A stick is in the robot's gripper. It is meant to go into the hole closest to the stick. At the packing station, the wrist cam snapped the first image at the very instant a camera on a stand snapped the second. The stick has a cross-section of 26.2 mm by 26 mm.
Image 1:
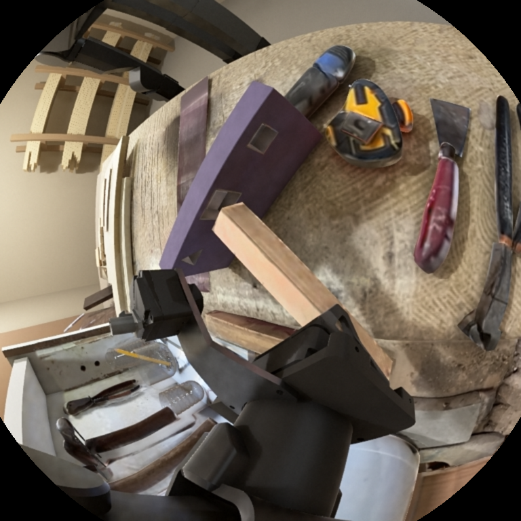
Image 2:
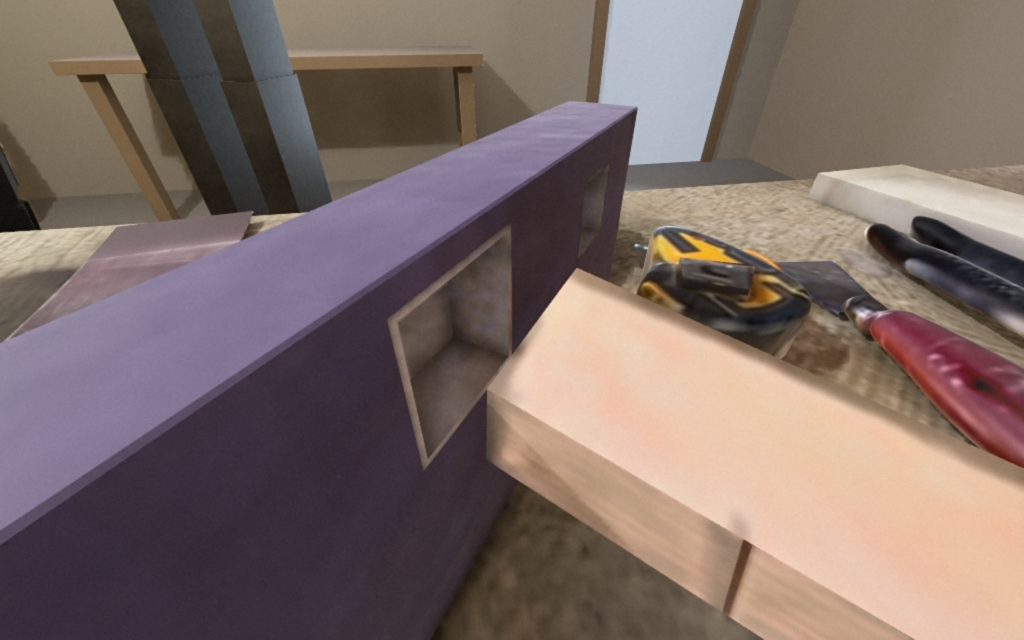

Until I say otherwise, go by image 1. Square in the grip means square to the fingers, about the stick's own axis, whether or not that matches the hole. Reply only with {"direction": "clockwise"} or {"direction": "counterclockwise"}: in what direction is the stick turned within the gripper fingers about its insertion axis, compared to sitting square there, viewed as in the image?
{"direction": "counterclockwise"}
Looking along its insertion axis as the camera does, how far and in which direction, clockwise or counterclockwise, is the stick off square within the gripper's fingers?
It's 11° counterclockwise off square in the fingers.
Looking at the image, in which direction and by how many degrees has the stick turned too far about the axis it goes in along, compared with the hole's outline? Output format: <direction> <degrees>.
counterclockwise 11
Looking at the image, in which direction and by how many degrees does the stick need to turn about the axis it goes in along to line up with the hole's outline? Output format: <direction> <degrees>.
clockwise 11
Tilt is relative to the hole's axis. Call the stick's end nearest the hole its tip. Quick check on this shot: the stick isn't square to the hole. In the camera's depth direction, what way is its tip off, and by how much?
Toward the camera, 10°
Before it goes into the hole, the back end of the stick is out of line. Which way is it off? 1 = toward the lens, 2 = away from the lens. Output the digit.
2
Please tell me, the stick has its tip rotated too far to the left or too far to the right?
Too far to the left.
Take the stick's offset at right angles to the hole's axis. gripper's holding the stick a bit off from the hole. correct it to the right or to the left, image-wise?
to the right
